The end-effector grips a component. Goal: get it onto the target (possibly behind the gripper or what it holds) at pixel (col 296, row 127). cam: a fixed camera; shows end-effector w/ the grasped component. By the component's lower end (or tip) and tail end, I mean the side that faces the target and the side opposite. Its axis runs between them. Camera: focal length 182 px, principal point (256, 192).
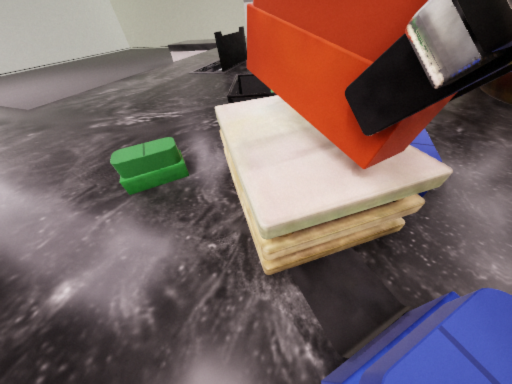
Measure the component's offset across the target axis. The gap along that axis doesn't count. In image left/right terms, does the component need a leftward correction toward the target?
Yes
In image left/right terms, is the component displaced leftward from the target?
No
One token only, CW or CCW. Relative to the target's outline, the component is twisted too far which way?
CCW
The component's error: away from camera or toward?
Toward the camera.
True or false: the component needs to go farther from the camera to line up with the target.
True
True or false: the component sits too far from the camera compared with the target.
False
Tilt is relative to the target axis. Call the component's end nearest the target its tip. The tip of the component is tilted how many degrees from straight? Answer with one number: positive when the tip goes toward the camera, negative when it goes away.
-8°
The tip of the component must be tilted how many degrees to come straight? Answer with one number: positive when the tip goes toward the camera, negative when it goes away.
+8°
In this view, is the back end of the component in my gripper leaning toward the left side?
No
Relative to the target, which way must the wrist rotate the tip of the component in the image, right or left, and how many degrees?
Right, 8 degrees
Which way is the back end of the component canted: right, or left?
It's canted right.
